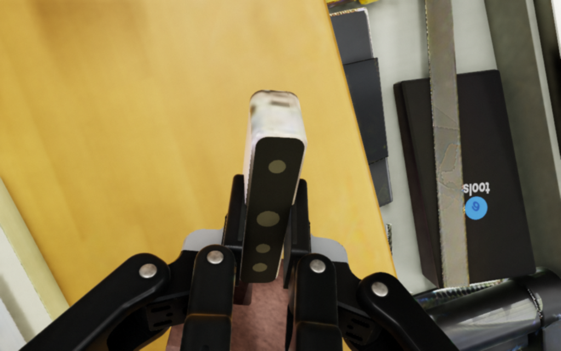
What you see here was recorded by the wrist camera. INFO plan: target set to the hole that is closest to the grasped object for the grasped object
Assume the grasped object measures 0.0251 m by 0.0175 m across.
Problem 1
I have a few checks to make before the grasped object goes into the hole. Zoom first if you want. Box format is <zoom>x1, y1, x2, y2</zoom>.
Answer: <zoom>110, 0, 430, 320</zoom>
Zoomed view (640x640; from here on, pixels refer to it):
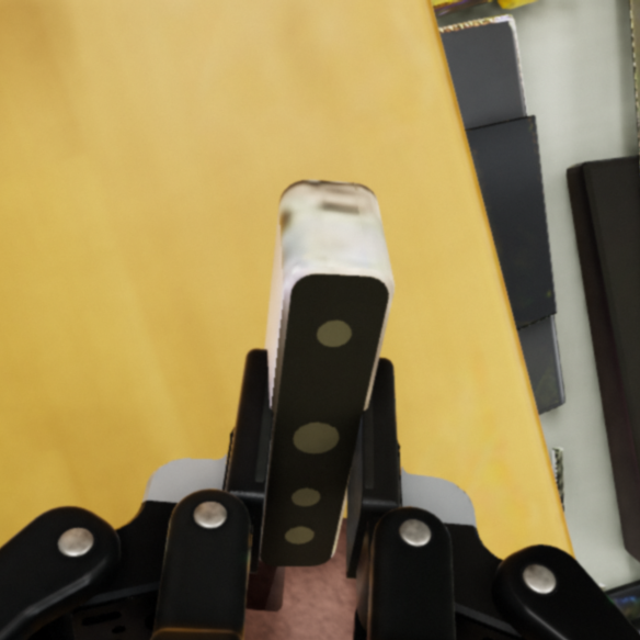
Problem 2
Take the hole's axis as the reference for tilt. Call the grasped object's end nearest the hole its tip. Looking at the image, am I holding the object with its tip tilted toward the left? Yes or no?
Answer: No
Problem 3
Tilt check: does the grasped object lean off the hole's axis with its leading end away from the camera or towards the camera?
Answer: Away
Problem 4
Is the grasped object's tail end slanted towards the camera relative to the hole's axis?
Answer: Yes
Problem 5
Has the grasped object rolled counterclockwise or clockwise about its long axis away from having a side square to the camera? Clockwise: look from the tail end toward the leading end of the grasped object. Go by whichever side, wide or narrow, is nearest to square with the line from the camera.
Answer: Counterclockwise
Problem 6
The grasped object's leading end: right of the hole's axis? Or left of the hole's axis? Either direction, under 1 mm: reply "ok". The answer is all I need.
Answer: Right
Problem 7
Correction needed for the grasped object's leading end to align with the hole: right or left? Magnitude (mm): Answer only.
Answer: Left, 7 mm
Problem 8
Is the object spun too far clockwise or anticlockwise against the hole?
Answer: anticlockwise
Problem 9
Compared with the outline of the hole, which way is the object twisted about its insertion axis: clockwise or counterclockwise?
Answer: It's twisted counterclockwise.
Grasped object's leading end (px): (290, 521)
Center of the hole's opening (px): (247, 563)
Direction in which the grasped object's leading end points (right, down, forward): [-0.13, 0.73, 0.67]
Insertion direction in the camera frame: [-0.23, 0.80, 0.55]
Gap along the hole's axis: 17 mm
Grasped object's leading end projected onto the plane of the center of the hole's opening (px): (276, 570)
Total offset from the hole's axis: 7 mm
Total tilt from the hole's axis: 10.1°
